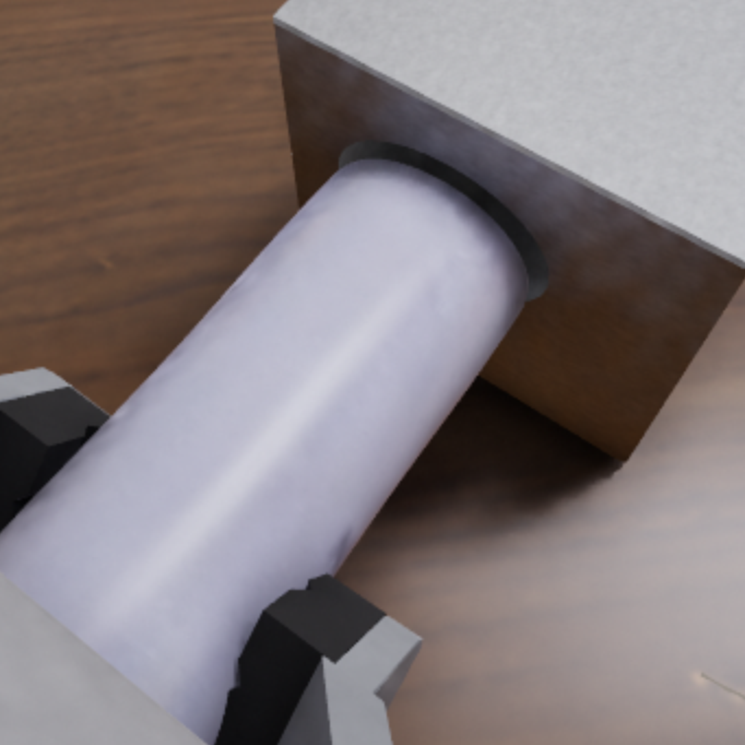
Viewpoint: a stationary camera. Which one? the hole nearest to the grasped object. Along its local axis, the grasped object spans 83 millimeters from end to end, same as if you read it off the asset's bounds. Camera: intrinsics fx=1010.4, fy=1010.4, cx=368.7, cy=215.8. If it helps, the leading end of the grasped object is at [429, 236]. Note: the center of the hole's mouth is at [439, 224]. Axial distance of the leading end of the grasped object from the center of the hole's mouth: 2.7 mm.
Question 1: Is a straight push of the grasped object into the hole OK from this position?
Not yet. Tilt the grasped object's back end 6° away from the camera, pivoting on its leading end. Then guide it straight in.

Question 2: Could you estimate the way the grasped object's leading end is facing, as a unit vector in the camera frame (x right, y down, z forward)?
[0.56, -0.65, 0.52]

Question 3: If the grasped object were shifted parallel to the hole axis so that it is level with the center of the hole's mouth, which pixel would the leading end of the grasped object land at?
[439, 224]

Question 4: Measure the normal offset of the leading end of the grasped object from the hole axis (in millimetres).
0 mm
